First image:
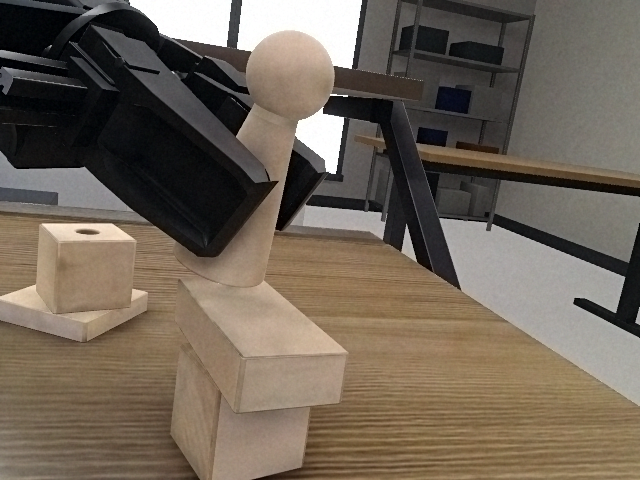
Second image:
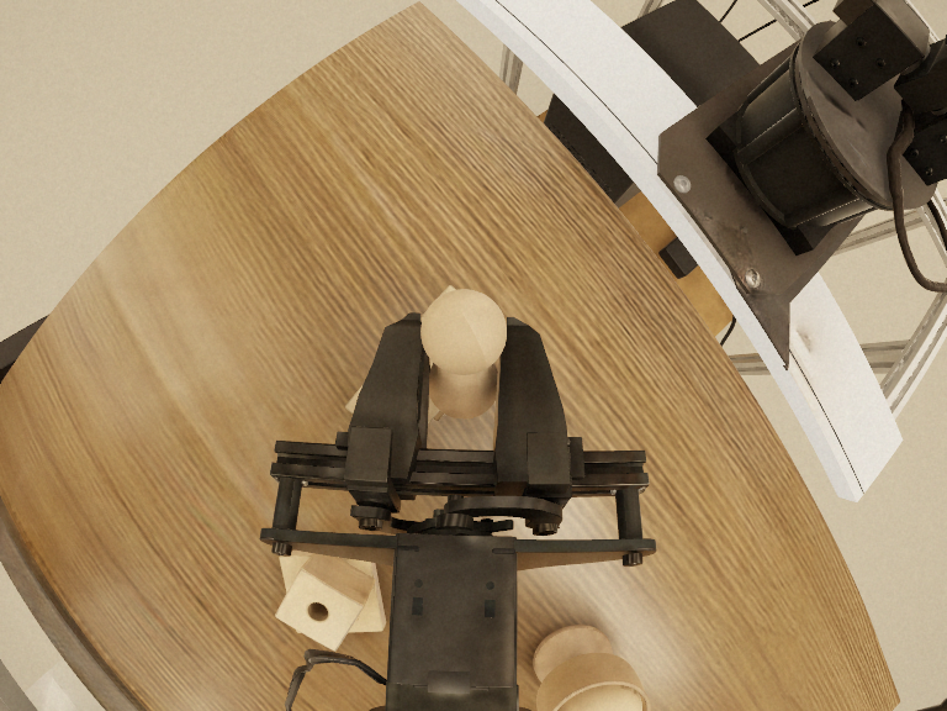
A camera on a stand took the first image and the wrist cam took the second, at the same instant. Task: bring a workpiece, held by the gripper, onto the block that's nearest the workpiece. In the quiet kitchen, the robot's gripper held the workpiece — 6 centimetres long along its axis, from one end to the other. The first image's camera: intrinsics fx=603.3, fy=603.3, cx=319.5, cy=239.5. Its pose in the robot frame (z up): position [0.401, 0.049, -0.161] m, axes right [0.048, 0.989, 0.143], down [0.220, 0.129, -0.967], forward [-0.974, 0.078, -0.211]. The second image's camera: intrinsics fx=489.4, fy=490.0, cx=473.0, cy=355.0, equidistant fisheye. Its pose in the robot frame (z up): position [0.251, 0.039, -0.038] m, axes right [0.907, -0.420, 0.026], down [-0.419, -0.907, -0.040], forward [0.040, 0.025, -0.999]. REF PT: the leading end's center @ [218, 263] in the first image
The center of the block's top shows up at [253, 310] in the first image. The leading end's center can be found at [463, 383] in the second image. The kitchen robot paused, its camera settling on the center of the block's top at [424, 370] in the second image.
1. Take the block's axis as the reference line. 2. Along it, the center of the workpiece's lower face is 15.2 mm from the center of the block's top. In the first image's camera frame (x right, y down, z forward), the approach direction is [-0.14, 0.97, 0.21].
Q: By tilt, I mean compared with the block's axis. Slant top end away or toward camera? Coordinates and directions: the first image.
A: away

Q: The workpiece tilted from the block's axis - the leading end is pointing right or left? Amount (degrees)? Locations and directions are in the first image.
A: Left, 14°

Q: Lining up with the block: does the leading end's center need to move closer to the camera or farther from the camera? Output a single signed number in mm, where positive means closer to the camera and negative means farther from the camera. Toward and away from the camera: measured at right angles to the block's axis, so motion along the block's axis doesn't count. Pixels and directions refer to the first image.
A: -11

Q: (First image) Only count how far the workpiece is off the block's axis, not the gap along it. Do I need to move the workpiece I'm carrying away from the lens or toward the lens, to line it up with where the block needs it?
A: I need to move it away from the lens.

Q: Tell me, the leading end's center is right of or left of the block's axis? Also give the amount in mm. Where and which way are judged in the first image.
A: Left, 11 mm

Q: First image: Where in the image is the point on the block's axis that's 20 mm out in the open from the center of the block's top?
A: [262, 241]

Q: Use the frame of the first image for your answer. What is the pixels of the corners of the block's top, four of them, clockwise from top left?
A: [176, 277], [260, 277], [351, 352], [243, 359]

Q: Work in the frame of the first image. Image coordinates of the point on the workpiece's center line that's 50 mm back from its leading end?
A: [290, 76]

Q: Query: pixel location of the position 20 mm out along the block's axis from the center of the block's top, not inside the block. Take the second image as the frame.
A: [420, 369]

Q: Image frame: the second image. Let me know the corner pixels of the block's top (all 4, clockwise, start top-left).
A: [449, 283], [507, 333], [400, 457], [343, 406]

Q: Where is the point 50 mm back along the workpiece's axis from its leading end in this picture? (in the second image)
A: [463, 332]

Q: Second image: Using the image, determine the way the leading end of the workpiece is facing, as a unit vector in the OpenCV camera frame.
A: [-0.02, 0.30, 0.95]

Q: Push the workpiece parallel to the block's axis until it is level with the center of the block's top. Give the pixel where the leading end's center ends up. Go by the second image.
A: [463, 382]

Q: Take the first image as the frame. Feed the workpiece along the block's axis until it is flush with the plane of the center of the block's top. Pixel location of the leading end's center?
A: [212, 319]

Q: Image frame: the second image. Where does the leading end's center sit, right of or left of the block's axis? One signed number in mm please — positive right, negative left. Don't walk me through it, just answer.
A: +14

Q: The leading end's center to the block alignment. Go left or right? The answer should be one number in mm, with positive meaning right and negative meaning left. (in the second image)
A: -14
